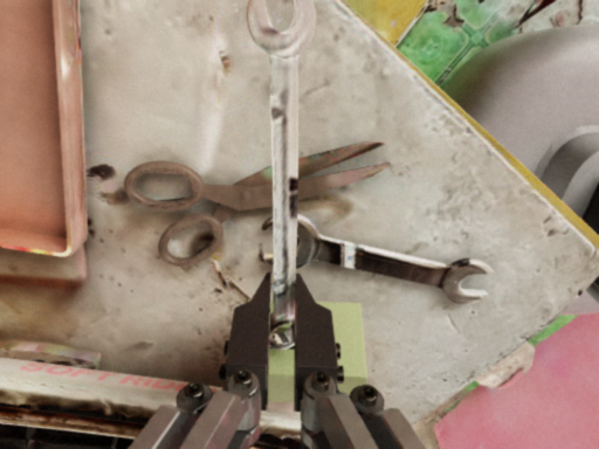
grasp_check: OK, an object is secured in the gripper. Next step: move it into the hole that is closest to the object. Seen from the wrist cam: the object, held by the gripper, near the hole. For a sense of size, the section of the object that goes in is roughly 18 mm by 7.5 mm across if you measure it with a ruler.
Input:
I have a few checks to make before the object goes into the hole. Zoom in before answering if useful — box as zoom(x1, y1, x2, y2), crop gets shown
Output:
zoom(190, 220, 380, 410)
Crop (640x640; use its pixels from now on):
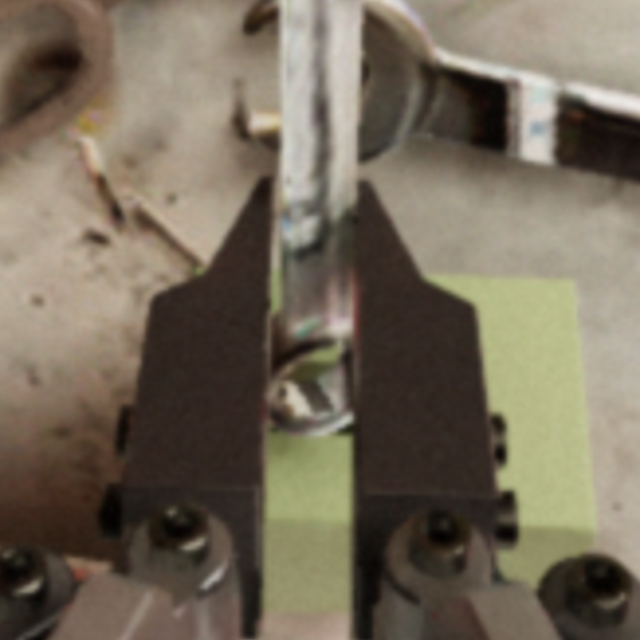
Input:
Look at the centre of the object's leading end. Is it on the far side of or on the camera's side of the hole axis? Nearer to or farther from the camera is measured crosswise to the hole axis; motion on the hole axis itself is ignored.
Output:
Camera's side
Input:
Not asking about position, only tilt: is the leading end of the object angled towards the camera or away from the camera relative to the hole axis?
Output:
Towards
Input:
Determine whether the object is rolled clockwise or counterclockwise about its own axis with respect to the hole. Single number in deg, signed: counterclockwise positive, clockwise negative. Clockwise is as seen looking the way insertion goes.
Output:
23
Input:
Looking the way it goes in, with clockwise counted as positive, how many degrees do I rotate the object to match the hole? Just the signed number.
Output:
+23
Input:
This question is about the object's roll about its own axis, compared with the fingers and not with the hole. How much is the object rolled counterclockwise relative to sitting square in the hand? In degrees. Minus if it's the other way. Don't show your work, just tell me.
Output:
22
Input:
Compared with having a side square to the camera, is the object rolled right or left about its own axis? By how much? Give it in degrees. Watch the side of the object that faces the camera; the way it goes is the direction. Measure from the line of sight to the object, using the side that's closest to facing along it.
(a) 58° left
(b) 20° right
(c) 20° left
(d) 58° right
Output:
b
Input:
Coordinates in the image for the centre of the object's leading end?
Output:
(315, 417)
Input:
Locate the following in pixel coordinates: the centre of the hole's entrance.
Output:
(319, 397)
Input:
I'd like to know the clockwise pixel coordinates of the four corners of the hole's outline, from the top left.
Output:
(248, 359), (394, 364), (393, 436), (242, 431)
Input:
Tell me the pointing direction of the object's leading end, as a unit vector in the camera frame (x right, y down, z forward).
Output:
[-0.01, 0.90, 0.43]
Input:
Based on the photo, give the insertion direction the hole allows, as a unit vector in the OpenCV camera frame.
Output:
[-0.03, 0.65, 0.76]
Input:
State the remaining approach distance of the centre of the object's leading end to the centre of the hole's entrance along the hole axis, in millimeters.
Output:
8.1 mm
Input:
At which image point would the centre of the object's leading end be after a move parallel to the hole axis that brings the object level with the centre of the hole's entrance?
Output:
(315, 441)
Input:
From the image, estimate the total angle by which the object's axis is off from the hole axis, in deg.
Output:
24
